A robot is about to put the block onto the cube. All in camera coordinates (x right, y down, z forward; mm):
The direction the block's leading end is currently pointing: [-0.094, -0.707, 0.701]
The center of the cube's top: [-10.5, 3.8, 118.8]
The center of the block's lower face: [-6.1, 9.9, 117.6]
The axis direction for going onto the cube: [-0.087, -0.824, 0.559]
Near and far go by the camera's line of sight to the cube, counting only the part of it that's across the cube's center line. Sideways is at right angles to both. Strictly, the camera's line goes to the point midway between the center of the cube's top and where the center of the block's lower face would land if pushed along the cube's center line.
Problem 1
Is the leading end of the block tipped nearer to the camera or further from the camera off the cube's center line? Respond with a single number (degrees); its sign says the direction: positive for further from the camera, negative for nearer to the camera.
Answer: 11
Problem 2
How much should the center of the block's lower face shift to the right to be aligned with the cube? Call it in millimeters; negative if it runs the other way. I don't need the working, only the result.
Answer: -4
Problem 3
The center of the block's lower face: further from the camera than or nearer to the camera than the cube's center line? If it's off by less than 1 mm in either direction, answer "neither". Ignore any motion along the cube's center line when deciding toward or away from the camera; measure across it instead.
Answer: Further
